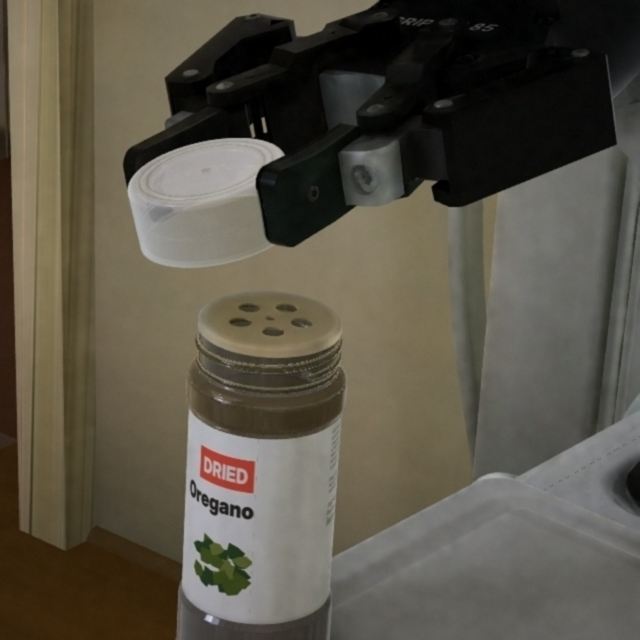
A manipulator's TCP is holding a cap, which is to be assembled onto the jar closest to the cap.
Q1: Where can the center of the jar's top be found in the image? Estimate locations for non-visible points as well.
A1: (270, 317)
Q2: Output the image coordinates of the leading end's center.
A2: (219, 230)
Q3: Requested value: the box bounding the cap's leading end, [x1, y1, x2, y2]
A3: [141, 195, 298, 268]
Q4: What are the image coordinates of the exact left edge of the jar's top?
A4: (197, 314)
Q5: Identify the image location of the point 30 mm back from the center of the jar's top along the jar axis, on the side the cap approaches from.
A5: (274, 215)
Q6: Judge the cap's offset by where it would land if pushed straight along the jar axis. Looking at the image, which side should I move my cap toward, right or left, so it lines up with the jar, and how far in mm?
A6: Right, 14.8 mm
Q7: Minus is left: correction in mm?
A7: 14.8 mm
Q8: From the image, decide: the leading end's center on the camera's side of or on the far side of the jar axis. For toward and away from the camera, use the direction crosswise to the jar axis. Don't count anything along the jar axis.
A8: far side
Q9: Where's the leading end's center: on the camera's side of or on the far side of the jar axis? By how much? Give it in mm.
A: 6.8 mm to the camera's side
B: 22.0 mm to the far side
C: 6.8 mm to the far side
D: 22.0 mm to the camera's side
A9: C
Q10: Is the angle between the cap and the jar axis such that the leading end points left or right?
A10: right
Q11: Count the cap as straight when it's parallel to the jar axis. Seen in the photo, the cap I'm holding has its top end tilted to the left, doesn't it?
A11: Yes
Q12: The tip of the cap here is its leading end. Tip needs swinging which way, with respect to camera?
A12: Toward the camera.
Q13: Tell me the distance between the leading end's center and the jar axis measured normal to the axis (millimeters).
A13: 16.3 mm
